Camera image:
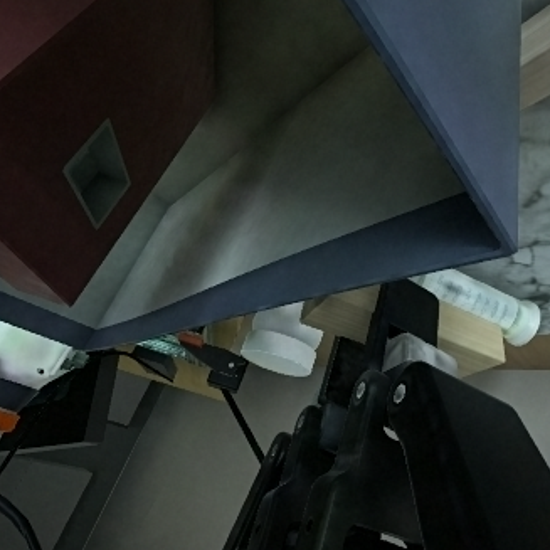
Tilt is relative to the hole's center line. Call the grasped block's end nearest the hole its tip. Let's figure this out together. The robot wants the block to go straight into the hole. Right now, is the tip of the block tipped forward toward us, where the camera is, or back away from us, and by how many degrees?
Forward toward us, 12.1 degrees.
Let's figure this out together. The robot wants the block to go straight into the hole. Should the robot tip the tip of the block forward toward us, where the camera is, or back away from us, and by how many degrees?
Back away from us, 12.1 degrees.
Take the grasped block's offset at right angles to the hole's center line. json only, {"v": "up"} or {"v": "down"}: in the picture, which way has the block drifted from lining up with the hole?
{"v": "down"}
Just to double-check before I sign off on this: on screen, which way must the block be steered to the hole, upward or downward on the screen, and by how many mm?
Upward, 10 mm
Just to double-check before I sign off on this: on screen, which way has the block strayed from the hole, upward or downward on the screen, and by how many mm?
Downward, 10 mm
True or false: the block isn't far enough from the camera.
True
